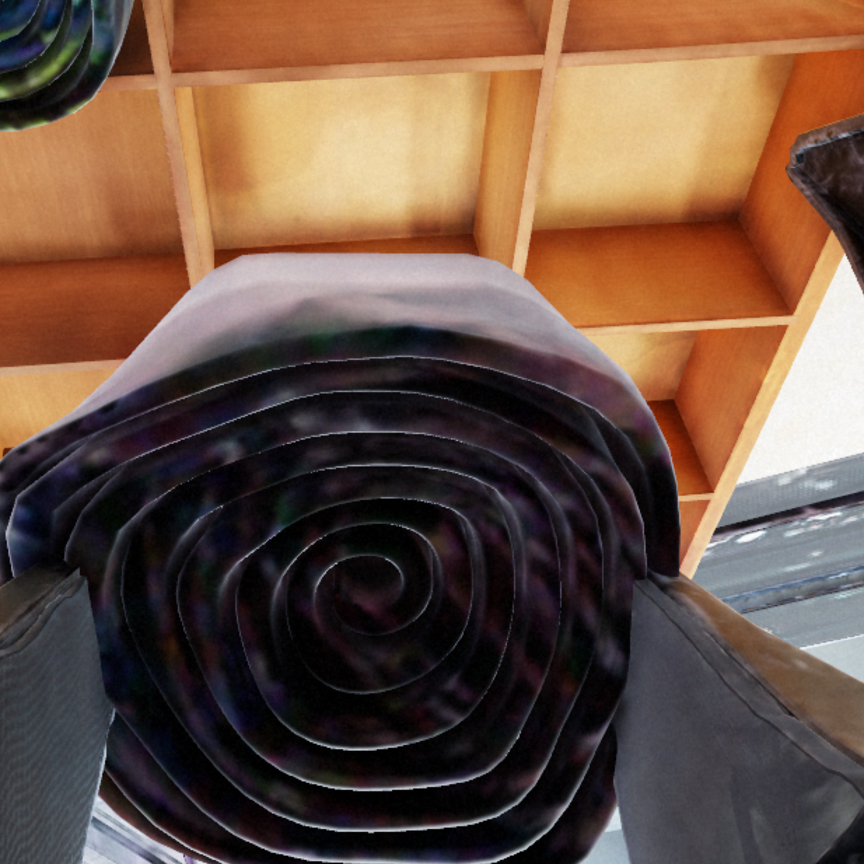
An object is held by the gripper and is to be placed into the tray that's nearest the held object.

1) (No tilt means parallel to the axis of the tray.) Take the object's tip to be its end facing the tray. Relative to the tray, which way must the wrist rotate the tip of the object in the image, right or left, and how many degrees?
Left, 3 degrees
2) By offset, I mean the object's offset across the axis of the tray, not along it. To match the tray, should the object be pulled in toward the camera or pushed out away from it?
Pushed out
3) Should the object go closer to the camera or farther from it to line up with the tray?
Farther
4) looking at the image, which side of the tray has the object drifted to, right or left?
left
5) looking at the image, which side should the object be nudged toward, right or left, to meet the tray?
right
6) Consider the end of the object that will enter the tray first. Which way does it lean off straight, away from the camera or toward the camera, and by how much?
Away from the camera, 33°
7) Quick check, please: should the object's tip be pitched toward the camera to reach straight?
Yes
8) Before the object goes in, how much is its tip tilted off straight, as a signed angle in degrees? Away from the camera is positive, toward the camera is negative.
+33°
